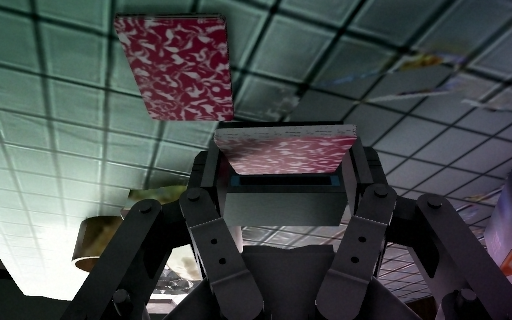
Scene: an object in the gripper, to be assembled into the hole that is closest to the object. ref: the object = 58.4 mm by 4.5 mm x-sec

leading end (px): (285, 169)
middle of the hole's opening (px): (284, 180)
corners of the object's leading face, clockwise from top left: (240, 167), (331, 165), (332, 172), (240, 174)
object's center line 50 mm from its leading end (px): (284, 152)
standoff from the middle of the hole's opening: 18.5 mm
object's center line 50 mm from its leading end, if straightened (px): (286, 121)
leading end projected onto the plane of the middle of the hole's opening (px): (284, 183)

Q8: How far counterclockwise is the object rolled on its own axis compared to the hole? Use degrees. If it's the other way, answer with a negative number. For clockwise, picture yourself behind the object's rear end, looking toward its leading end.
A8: 1

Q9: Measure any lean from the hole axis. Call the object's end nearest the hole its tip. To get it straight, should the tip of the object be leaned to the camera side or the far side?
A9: Lean it 19° to the camera side.

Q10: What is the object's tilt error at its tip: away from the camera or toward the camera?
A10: The tip is off by 19° away from the camera.

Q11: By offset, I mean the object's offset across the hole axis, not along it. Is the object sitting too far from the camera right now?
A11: No

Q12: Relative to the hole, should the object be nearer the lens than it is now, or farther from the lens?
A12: Farther
